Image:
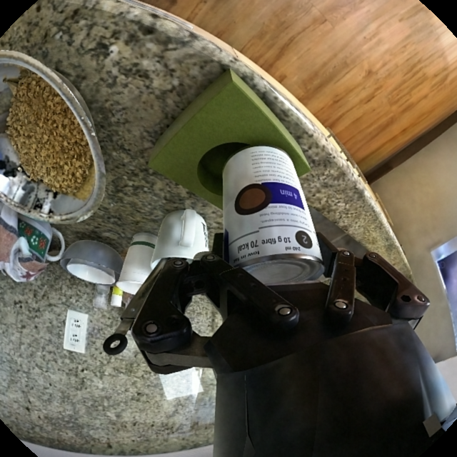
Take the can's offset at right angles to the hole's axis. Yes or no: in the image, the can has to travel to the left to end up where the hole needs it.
Yes
